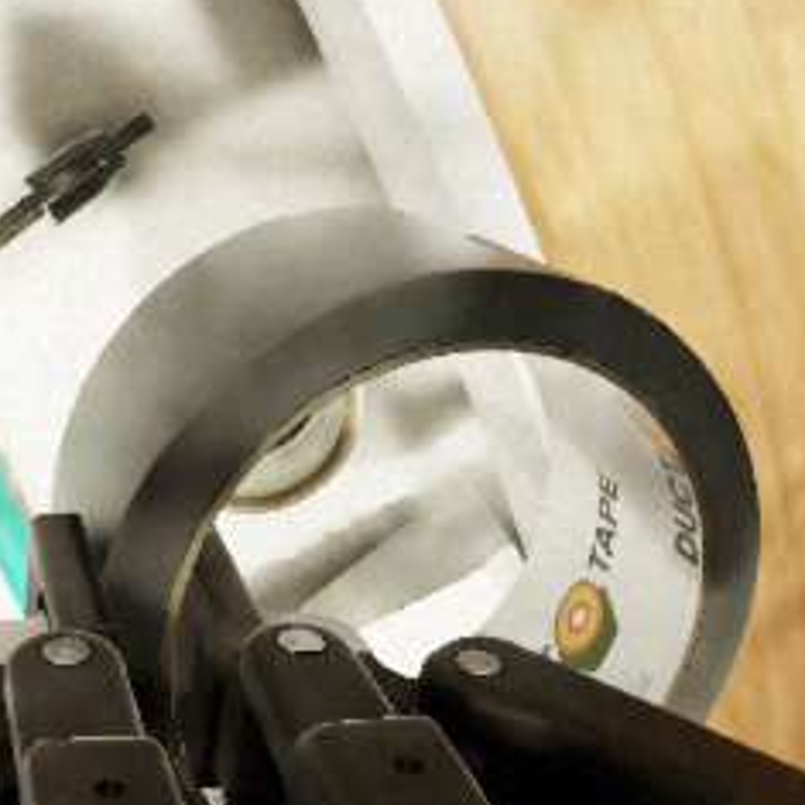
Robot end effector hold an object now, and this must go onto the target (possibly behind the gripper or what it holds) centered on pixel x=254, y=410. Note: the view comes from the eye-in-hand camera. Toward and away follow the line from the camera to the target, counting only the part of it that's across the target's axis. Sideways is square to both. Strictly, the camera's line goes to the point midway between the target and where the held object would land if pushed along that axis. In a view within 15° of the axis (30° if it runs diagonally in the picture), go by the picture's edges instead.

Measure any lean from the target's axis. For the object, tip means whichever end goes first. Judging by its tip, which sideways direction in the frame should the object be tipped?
Right
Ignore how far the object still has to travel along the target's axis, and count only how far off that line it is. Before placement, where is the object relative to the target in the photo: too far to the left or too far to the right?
It's too far to the right.
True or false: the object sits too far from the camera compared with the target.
False
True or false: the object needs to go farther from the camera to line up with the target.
True
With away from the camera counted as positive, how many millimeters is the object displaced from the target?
-3.6 mm
